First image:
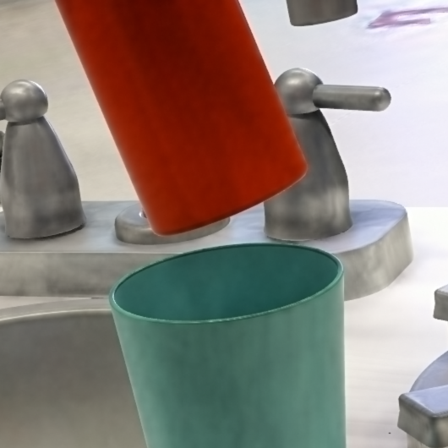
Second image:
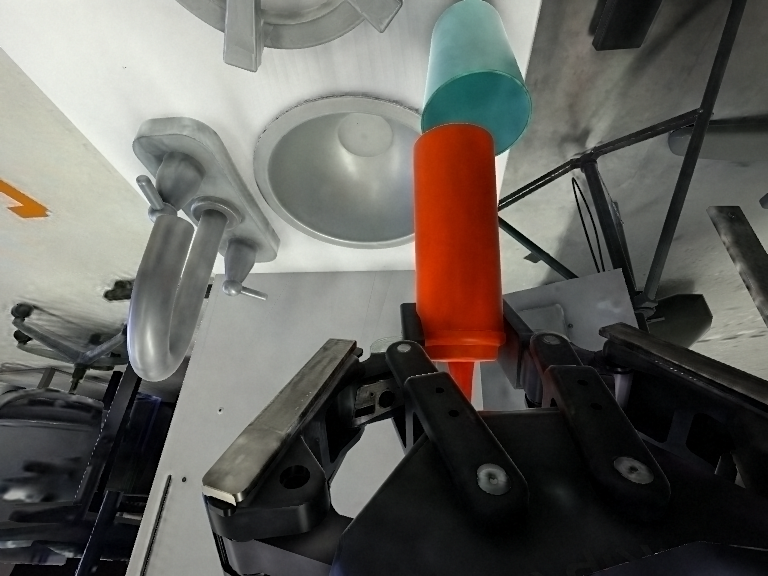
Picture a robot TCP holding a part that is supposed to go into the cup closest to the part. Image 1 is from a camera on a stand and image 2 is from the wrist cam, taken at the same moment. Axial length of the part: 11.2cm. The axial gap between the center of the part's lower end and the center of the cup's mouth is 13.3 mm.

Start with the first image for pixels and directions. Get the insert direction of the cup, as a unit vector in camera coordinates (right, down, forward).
[0.14, 0.93, 0.33]

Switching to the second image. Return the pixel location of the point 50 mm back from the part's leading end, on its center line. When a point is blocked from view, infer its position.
x=456, y=255

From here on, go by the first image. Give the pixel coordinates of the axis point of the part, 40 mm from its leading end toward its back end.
x=156, y=24

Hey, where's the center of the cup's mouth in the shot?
x=225, y=280

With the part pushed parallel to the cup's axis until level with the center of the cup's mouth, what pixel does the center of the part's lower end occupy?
x=239, y=263

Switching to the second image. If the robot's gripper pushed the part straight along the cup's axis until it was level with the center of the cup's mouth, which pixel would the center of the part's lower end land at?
x=451, y=125

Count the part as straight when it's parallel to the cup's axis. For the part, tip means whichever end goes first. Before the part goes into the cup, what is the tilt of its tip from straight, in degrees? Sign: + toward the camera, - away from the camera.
+17°

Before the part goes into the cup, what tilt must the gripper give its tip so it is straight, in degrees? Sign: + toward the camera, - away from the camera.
-17°

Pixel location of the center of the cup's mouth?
x=474, y=122

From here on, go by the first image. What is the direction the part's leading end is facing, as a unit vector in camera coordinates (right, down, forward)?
[0.39, 0.90, 0.19]

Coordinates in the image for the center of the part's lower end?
x=231, y=203

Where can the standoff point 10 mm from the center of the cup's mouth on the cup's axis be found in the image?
x=219, y=234

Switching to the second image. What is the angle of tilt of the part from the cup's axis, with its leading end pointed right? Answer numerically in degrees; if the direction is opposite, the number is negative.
+2

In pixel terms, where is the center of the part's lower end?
x=452, y=146

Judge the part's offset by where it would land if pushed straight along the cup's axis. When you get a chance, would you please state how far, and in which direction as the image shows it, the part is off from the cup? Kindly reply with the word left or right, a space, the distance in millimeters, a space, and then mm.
left 10.4 mm

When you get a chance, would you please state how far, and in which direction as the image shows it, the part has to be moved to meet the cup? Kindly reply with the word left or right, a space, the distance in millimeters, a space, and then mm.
right 10.4 mm

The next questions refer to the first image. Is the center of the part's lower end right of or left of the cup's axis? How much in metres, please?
right, 0.0035 m

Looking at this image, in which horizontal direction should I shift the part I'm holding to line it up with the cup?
To the left.
